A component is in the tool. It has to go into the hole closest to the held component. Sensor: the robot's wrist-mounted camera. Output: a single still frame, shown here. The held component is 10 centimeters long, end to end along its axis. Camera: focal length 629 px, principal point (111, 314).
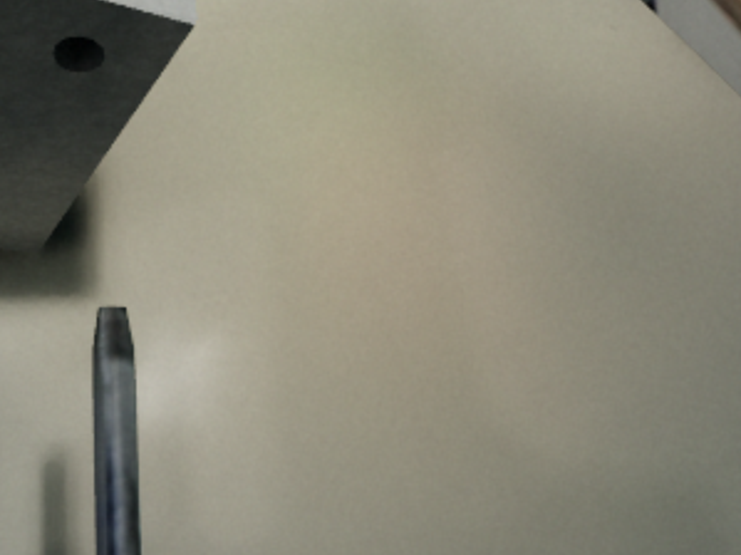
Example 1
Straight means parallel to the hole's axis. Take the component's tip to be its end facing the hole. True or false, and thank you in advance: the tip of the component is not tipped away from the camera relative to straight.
True
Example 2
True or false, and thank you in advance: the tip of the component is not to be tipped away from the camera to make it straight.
False
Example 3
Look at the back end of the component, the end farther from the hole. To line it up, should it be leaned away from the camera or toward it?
Toward it
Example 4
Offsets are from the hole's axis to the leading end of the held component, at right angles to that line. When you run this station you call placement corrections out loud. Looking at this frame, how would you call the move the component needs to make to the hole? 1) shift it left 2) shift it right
1
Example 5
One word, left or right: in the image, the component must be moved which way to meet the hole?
left
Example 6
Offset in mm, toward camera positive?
-8.0 mm
